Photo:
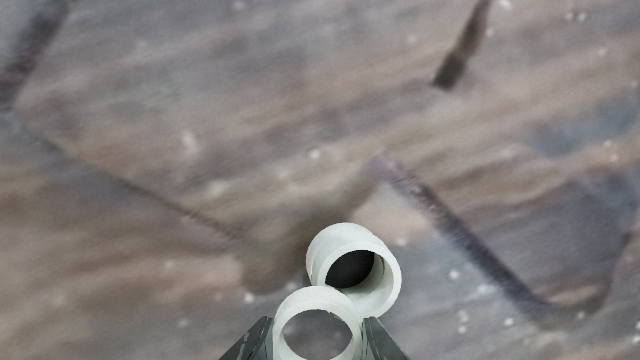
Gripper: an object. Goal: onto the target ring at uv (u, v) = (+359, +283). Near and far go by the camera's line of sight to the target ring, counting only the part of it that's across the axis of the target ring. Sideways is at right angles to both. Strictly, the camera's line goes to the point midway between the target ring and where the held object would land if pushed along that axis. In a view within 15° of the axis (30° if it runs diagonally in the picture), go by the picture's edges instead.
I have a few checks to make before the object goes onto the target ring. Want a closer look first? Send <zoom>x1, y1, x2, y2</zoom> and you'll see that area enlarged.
<zoom>170, 60, 470, 360</zoom>
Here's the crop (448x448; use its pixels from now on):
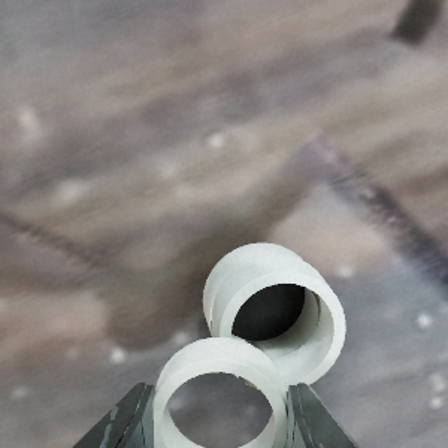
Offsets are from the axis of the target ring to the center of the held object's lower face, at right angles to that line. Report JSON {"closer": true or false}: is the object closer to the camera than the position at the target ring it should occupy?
{"closer": false}
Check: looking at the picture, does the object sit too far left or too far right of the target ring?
Too far left
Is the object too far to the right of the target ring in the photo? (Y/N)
N
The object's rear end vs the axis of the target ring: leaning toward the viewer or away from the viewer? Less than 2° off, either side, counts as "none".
Toward
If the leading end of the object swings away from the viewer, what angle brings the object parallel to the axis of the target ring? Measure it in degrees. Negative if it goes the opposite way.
-7
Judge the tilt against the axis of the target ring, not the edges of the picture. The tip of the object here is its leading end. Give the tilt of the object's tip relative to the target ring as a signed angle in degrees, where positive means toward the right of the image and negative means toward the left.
+7°
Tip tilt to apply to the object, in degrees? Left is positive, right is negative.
+7°
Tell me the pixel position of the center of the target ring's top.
(282, 333)
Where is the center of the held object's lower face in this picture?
(220, 399)
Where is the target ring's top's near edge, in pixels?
(260, 276)
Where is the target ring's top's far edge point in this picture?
(304, 388)
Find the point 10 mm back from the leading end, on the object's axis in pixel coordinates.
(218, 425)
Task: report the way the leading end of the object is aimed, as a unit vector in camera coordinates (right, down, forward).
[0.03, -0.16, 0.99]
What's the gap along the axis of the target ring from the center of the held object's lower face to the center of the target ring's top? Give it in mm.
3.2 mm
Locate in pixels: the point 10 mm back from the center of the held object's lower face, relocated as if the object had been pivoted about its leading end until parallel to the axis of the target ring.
(229, 429)
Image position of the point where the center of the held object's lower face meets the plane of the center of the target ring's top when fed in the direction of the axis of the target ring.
(218, 391)
